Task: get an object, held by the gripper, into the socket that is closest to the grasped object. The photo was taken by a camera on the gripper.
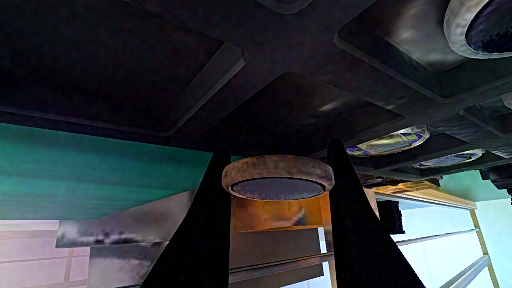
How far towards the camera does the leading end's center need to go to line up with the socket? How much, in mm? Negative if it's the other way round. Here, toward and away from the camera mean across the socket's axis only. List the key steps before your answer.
Leading end at (277, 171), socket at (296, 130)
Gap along the axis ≈ 15.9 mm
Pushed straight in, it lands at (273, 135)
Its miss has a component of 3.0 px away from the camera
Scale that way ≈ 0.84 px/mm
Offset = 3.0 / 0.84 = 3.6 mm
Answer: 3.6
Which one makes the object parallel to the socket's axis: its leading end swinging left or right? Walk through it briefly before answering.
Leading end at (277, 171)
10 mm back along its center line: (277, 194)
If it were straight, that would be at (279, 195)
The difference has a component of 1.8 px left
At about 2.47 px/mm, that's 1.8 / 2.47 = 0.7 mm
Its rear end leans asin(0.7 / 10) = 4° that way, so its leading end points right
Answer: left
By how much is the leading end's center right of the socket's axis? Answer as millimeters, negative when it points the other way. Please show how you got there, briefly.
Leading end at (277, 171), socket at (296, 130)
Gap along the axis ≈ 15.9 mm
Pushed straight in, it lands at (273, 135)
Its miss has a component of 23.3 px left
Scale that way ≈ 2.34 px/mm
Offset = 23.3 / 2.34 = 10.0 mm
Answer: -10.0
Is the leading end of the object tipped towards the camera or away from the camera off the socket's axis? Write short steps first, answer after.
If it were straight, the object would be seen about 77° from end-on
It's seen about 72° from end-on
Its rear end leans 77 - 72 = 5° towards the camera, so its leading end points away from the camera
Answer: away
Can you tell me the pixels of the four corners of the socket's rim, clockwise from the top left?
(193, 141), (288, 69), (408, 118), (300, 158)
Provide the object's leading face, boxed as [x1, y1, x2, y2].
[223, 151, 331, 184]
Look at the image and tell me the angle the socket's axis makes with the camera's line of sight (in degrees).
69
